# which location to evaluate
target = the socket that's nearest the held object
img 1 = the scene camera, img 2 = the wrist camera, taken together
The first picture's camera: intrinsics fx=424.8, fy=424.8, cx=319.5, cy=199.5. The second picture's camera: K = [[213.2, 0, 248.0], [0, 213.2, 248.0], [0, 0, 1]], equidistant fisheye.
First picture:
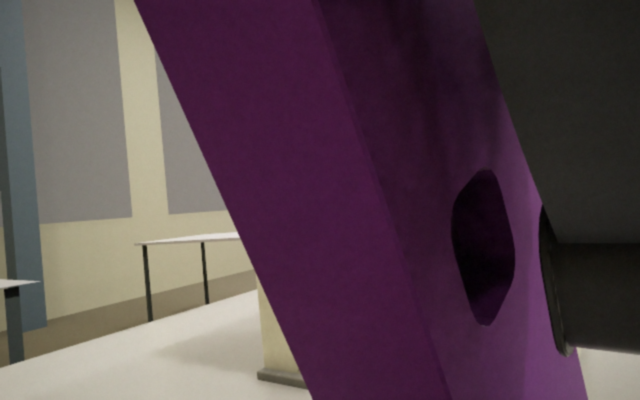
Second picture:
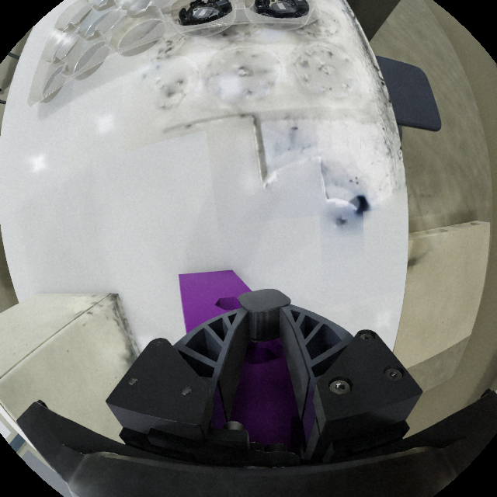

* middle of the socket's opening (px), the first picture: (487, 243)
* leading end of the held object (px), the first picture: (552, 260)
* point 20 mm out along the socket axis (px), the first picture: (606, 241)
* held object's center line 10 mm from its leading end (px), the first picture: (622, 261)
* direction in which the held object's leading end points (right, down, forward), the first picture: [-0.78, 0.07, 0.62]
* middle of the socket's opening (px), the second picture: (259, 347)
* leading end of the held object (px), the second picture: (264, 329)
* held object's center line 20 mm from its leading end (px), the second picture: (263, 300)
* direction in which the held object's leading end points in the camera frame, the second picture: [0.06, 0.98, 0.19]
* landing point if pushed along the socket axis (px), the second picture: (263, 345)
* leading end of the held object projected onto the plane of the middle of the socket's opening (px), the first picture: (482, 259)

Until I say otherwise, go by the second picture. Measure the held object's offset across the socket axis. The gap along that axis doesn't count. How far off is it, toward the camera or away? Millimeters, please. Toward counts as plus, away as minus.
-2.8 mm

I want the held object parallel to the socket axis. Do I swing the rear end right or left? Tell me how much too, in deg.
right, 4°

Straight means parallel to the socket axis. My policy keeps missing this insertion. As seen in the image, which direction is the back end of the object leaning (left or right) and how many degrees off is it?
Left, 4 degrees

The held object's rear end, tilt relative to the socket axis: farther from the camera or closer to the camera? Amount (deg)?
farther, 1°
